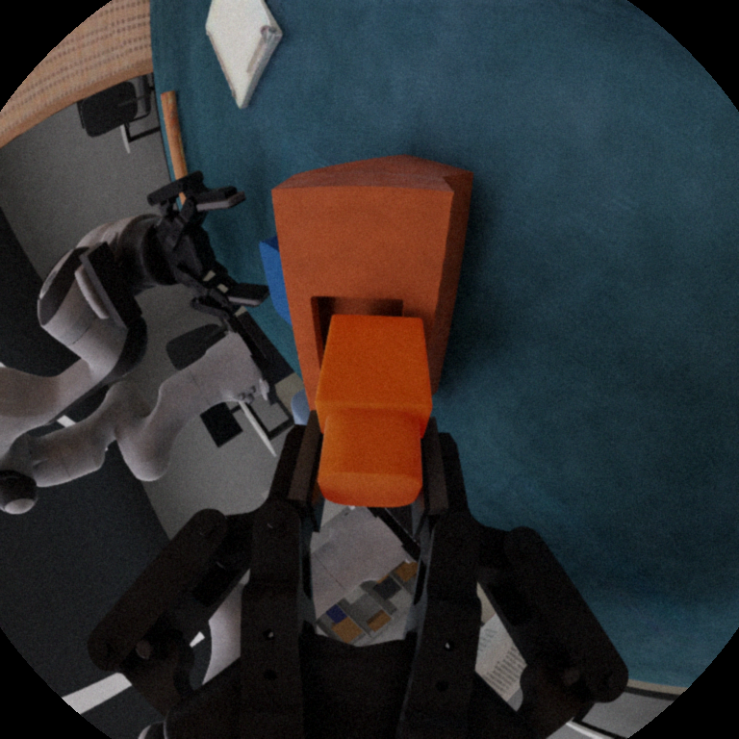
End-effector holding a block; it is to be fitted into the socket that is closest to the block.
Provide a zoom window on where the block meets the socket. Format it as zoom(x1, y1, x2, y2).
zoom(160, 250, 470, 560)
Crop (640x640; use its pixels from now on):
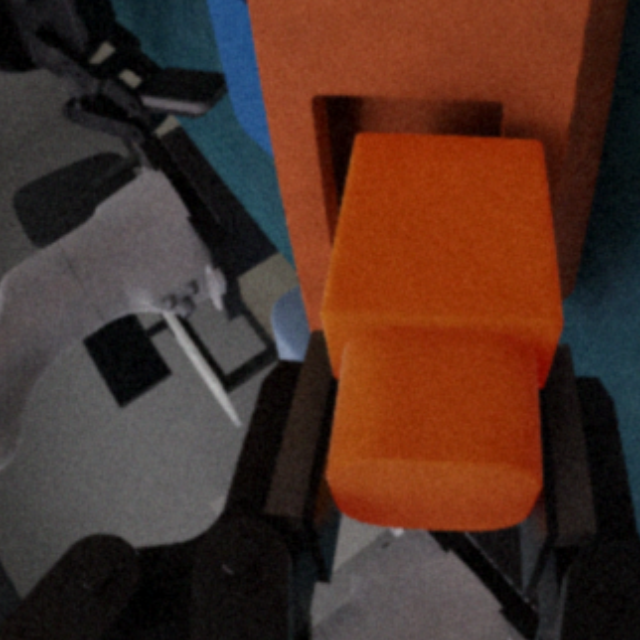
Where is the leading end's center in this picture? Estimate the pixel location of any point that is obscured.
[443, 257]
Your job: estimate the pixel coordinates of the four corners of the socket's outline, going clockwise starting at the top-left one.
[310, 94], [507, 102], [483, 332], [342, 324]
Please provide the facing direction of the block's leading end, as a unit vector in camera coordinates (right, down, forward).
[0.04, -0.74, 0.67]
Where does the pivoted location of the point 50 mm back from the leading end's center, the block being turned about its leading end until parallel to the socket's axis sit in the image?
[426, 487]
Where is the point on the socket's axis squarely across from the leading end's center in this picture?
[408, 248]
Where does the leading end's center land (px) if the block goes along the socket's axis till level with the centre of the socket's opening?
[445, 242]
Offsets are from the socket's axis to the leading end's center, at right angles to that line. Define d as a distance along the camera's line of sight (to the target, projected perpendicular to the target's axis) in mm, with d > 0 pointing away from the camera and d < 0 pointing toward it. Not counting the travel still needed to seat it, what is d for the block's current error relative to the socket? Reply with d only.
2
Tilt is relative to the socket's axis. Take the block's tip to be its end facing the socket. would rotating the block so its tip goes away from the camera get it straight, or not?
yes
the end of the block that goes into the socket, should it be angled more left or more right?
right
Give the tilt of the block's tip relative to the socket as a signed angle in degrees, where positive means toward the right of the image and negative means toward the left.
-2°
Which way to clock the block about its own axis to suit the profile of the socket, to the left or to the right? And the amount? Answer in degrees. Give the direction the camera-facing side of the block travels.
left, 1°
